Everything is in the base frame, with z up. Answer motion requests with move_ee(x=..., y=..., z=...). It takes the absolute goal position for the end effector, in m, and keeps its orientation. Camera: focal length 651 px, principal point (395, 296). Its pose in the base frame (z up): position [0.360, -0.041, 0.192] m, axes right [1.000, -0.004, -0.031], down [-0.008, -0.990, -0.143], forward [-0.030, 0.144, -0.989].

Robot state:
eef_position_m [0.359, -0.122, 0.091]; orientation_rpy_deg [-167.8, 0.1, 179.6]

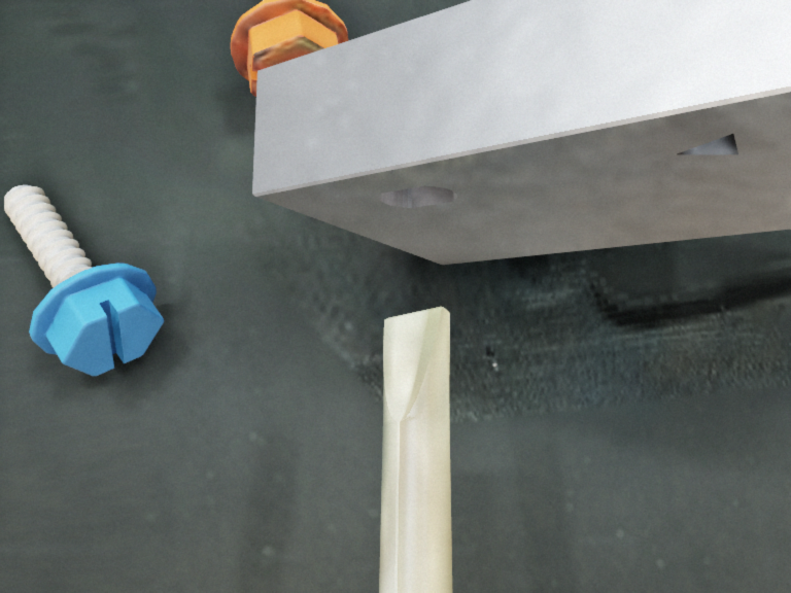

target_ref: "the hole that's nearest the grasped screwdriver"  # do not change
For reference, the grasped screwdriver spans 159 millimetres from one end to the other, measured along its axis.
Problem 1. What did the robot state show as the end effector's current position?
[0.359, -0.122, 0.091]
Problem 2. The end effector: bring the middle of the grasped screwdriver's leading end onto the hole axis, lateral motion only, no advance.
move_ee(x=0.359, y=-0.122, z=0.086)
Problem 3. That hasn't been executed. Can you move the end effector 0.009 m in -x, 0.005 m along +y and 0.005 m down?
move_ee(x=0.350, y=-0.117, z=0.086)
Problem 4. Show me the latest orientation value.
[-167.8, 0.1, 179.6]
